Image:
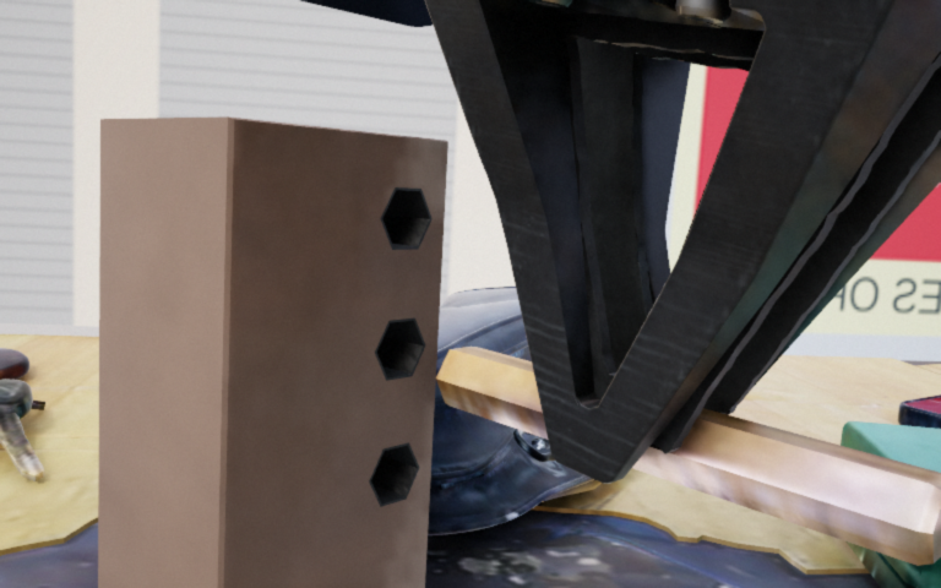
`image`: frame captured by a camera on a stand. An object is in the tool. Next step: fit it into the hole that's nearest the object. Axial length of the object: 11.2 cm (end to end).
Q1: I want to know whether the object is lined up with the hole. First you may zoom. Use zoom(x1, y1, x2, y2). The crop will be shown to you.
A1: zoom(250, 210, 570, 530)
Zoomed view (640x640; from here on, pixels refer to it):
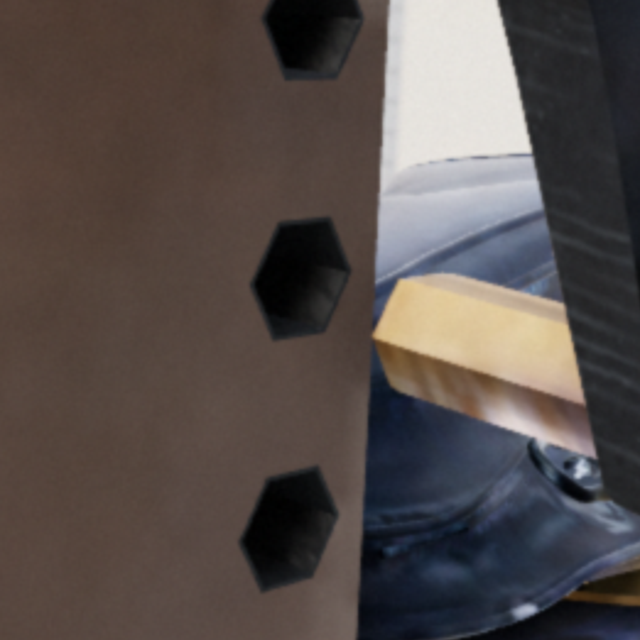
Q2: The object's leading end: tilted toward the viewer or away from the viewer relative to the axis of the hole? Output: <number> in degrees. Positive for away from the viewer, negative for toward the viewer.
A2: 0
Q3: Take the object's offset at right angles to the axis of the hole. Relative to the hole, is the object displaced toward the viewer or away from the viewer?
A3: Toward the viewer
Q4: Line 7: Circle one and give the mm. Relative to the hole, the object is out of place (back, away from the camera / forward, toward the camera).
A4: Forward, toward the camera, 3 mm
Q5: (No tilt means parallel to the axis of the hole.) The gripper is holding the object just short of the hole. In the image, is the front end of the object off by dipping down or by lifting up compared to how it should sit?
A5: up
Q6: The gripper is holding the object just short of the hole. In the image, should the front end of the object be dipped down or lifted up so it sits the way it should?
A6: down
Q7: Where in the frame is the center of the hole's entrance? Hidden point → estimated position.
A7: (302, 278)
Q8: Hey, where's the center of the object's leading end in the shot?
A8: (409, 327)
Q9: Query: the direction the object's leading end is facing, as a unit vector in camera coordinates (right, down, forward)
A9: [-0.73, -0.16, 0.66]
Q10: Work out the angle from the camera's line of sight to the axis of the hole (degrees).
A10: 45 deg
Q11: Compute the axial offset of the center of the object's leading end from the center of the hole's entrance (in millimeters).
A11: 18 mm
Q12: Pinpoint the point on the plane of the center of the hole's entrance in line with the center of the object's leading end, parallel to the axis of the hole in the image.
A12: (271, 292)
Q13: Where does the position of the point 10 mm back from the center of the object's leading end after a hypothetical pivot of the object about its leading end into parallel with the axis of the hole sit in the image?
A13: (497, 349)
